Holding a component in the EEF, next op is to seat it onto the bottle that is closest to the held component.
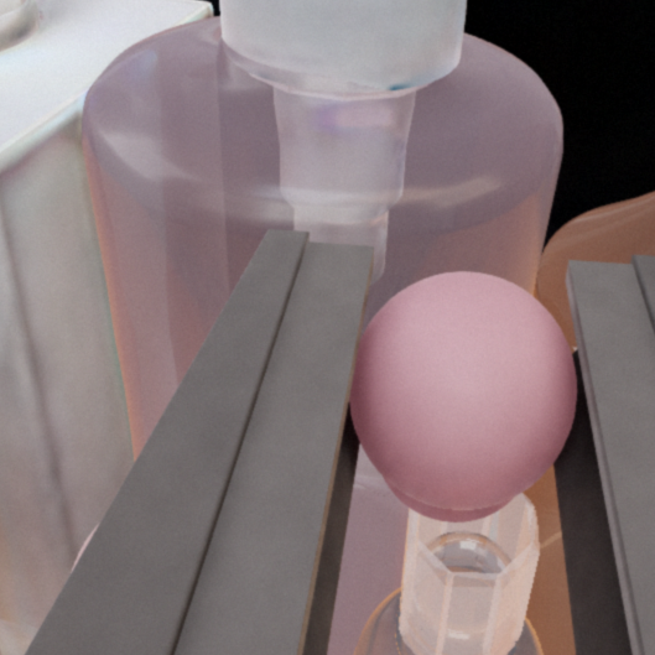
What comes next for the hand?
Swing the component's tail end 13 degrees farther from the camera, pivoting on its leading end. Shift the component 4.0 mm right and 2.2 mm farther from the camera. Then push it straight on.

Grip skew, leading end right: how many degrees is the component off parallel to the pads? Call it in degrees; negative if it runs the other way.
0
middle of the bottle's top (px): [474, 520]
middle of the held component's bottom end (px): [454, 444]
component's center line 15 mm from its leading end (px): [464, 376]
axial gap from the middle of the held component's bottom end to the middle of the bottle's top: 16.4 mm
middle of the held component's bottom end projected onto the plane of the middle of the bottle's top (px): [443, 530]
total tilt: 13 degrees
